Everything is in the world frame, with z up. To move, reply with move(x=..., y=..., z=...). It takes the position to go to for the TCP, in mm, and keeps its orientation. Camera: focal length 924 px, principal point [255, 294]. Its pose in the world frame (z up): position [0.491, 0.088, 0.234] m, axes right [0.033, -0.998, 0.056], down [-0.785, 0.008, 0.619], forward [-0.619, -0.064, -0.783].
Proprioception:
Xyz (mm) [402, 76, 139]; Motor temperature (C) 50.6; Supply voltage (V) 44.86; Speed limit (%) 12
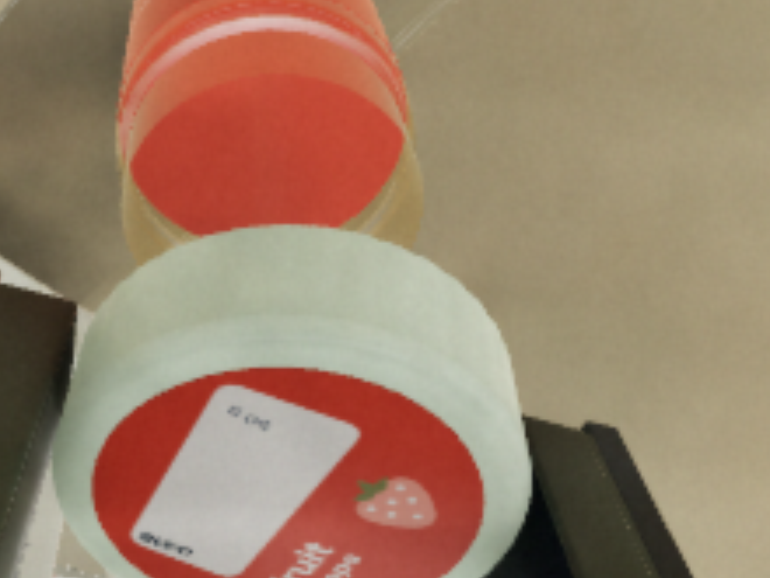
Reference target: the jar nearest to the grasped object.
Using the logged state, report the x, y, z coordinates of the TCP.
[402, 76, 139]

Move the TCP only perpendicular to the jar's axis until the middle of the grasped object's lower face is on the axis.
move(x=406, y=76, z=139)
